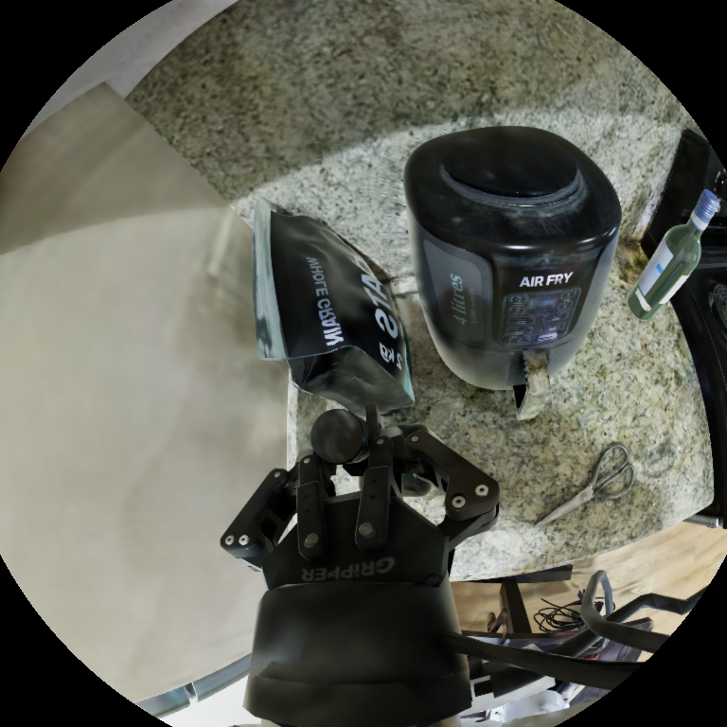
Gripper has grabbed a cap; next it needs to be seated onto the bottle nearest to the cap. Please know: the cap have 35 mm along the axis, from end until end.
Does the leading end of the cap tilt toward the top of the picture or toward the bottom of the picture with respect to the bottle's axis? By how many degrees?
up, 1 deg
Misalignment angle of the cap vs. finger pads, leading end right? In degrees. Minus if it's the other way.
0
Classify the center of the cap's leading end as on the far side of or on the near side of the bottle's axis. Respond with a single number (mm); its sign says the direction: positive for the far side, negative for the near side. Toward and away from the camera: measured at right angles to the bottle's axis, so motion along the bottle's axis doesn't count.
-0.7
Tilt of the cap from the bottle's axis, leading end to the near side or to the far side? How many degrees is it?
far side, 10 deg
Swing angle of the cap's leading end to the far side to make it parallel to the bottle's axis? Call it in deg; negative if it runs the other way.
-10
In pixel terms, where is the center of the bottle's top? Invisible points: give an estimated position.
(357, 459)
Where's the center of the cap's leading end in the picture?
(351, 439)
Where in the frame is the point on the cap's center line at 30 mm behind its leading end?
(339, 436)
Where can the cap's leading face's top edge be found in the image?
(355, 416)
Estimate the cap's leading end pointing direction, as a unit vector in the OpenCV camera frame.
[0.19, 0.31, 0.93]
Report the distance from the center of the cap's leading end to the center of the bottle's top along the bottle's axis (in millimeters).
15.8 mm
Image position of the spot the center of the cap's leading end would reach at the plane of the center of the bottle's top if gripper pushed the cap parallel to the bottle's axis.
(360, 441)
